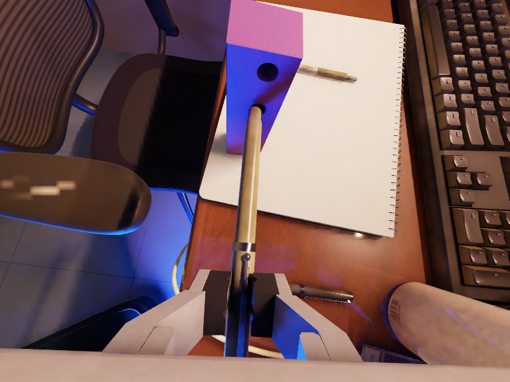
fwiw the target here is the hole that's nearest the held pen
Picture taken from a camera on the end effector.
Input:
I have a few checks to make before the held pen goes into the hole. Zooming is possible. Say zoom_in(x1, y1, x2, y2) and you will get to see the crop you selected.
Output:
zoom_in(210, 70, 310, 170)
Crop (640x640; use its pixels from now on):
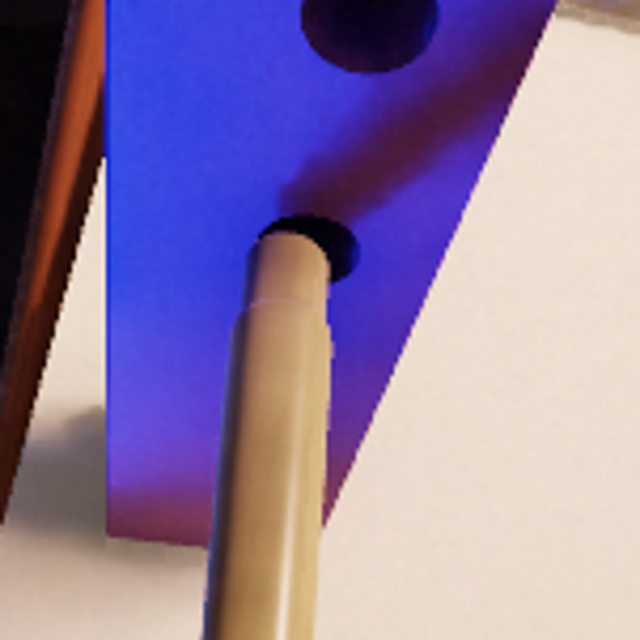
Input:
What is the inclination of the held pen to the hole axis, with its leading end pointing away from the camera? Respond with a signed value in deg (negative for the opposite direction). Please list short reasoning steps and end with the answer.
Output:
If it were straight, the held pen would be seen about 53° from end-on
It's seen about 46° from end-on
Its back end leans 53 - 46 = 7° nearer to the camera, so its leading end points further from the camera
Answer: +7
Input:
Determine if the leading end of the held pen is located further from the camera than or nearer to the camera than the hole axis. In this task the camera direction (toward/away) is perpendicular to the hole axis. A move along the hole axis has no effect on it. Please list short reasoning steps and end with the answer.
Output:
Leading end at (286, 262), hole at (307, 252)
Gap along the axis ≈ 4.5 mm
Pushed straight in, it lands at (288, 225)
Its miss has a component of 25.6 px nearer to the camera
Scale that way ≈ 6.31 px/mm
Offset = 25.6 / 6.31 = 4.1 mm
Answer: nearer
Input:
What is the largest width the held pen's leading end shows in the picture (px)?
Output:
85 px
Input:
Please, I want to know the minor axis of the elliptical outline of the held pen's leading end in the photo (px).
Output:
65 px
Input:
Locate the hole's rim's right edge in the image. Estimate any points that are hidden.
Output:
(361, 256)
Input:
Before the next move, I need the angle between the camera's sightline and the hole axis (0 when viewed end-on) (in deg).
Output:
53°
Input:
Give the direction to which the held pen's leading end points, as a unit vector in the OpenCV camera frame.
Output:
[0.06, -0.94, 0.34]
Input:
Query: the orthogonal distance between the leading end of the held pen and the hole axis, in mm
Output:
4.6 mm
